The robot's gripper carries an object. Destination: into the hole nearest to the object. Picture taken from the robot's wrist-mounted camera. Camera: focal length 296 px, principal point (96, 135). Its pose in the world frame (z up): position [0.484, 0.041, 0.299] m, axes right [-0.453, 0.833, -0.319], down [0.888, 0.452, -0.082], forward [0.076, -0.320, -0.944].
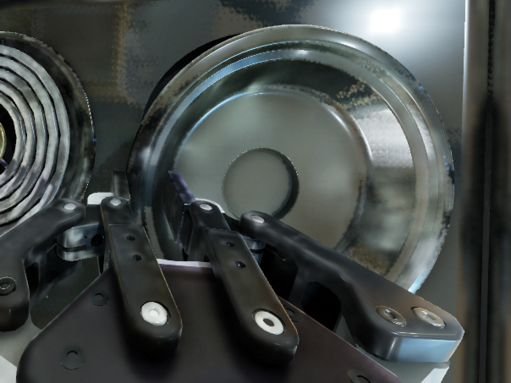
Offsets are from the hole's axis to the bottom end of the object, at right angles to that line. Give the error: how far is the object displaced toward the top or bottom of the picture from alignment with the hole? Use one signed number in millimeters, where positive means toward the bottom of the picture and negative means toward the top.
+32.1 mm

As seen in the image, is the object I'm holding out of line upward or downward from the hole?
downward

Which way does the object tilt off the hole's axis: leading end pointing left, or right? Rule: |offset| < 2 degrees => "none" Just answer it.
left

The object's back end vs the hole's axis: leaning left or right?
right

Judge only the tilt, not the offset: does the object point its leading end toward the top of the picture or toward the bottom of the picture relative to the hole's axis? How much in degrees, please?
10.5 degrees up

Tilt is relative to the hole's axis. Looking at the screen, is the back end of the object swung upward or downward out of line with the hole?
downward

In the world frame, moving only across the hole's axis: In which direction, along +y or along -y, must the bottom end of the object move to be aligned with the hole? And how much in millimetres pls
13.5 mm -y

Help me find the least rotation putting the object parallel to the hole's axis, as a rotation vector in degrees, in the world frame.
[23, 0, 0]

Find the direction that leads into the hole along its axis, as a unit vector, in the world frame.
[0.00, 0.00, -1.00]

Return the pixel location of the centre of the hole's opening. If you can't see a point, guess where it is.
(249, 139)

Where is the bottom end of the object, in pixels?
(256, 185)

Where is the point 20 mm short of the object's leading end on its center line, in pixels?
(275, 194)

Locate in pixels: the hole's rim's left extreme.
(139, 142)

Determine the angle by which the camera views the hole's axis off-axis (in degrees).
9.6

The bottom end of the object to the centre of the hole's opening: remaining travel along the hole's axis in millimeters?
Hard to tell from nearly end-on: roughly 16 to 43 mm. A side view would help.

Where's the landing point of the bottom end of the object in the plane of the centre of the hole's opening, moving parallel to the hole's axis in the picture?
(248, 182)

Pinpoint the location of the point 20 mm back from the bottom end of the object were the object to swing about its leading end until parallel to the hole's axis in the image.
(262, 188)
